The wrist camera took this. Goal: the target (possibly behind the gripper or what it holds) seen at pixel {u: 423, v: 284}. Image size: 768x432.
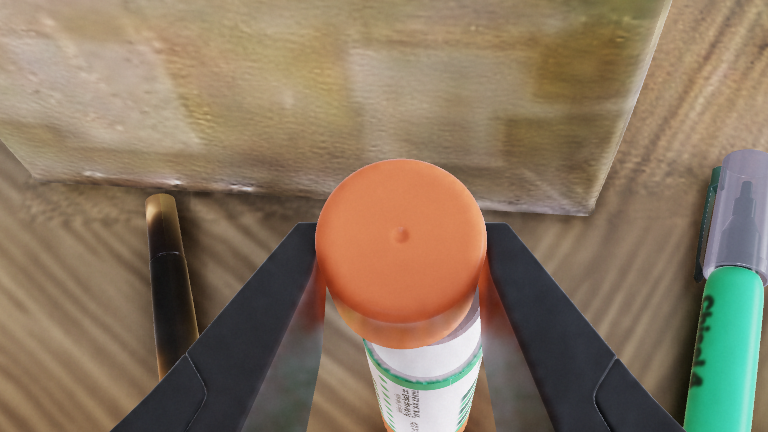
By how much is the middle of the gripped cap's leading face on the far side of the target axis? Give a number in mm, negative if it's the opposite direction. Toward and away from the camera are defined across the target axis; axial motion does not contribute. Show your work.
Bottom at (402, 276), target at (423, 284)
Gap along the axis ≈ 3.0 mm
Pushed straight on, it lands at (403, 282)
Its miss has a component of 2.8 px farther from the camera
Scale that way ≈ 5.17 px/mm
Offset = 2.8 / 5.17 = 0.5 mm
Final answer: 0.5
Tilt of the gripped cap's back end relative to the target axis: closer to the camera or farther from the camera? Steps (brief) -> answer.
If it were straight, the gripped cap would be seen about 23° from end-on
It's seen about 15° from end-on
Its back end leans 23 - 15 = 8° closer to the camera, so its bottom points farther from the camera
Final answer: Closer
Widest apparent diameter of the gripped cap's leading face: 147 px
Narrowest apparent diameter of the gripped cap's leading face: 141 px
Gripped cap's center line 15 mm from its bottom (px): (401, 251)
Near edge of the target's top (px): (426, 347)
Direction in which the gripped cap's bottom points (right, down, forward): [0.04, 0.34, 0.94]
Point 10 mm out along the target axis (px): (423, 261)
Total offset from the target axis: 3.6 mm
